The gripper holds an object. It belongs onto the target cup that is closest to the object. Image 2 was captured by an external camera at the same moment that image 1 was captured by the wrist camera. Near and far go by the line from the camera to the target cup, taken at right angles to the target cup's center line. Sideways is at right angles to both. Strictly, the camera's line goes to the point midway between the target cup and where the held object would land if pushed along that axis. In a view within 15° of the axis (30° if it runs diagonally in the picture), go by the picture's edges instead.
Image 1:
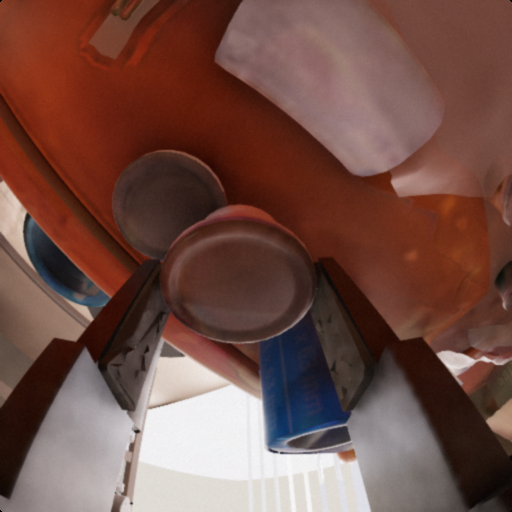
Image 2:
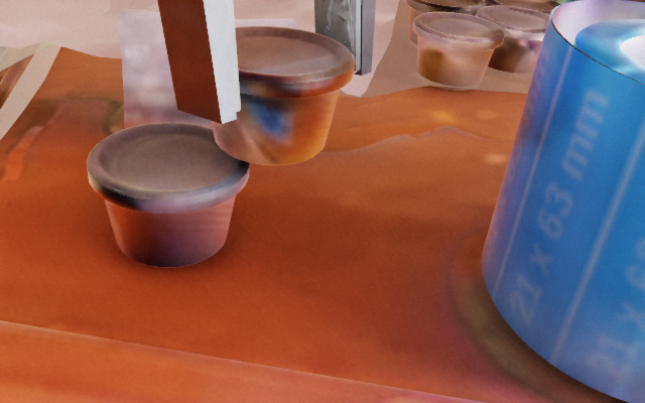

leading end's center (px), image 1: (239, 245)
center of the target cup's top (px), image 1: (165, 213)
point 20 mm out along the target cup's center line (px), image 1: (144, 245)
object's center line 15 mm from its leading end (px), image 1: (238, 271)
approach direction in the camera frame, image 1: [-0.04, -0.55, 0.83]
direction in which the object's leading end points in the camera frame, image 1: [-0.04, -0.54, 0.84]
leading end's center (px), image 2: (270, 141)
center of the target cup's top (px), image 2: (170, 155)
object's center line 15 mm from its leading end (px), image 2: (272, 89)
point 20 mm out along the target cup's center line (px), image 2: (168, 82)
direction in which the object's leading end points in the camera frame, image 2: [-0.08, 0.85, 0.52]
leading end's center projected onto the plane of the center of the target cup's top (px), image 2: (269, 145)
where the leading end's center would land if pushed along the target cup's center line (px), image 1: (239, 243)
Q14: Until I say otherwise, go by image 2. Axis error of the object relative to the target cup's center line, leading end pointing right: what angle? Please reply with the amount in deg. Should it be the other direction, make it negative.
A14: +0.7
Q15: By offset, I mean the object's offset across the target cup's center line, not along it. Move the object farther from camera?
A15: No
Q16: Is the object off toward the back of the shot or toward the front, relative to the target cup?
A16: Toward the back
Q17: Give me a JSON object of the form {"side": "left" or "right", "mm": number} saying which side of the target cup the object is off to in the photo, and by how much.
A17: {"side": "right", "mm": 26.2}
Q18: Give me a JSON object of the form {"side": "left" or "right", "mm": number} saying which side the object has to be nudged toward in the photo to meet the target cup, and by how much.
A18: {"side": "left", "mm": 26.2}
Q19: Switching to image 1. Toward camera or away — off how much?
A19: 2.0 mm away from the camera.
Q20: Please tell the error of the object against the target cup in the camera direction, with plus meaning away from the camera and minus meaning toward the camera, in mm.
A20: +2.0 mm
